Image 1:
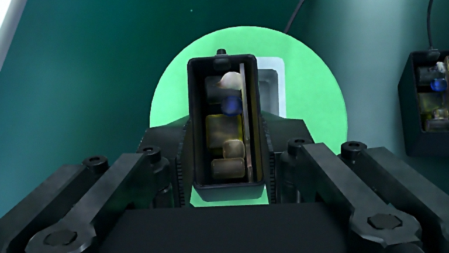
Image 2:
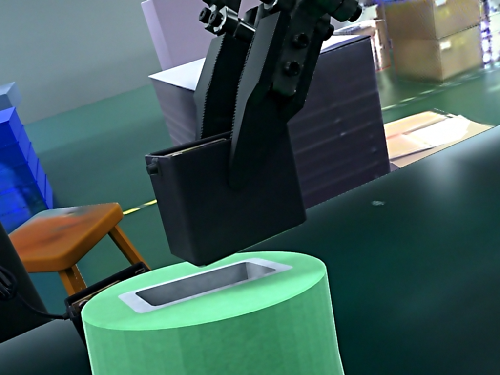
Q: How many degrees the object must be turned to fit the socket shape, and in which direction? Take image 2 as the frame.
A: 3° clockwise
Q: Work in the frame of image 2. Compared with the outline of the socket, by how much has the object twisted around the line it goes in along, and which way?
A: Anticlockwise, 3°.
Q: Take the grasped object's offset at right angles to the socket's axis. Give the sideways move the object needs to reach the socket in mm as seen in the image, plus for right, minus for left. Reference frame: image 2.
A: -16.1 mm
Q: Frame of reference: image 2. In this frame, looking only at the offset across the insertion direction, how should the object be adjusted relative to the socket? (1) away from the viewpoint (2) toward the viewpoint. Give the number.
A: 1
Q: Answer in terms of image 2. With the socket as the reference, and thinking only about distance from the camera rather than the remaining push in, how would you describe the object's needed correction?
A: Further from the camera
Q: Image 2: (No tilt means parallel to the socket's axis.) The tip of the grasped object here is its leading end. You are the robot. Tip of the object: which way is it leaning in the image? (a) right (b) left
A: a
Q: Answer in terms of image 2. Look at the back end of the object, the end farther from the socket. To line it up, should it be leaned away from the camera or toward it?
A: Away
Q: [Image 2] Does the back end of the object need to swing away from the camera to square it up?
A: Yes
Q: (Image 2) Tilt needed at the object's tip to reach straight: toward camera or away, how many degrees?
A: Toward, 8°
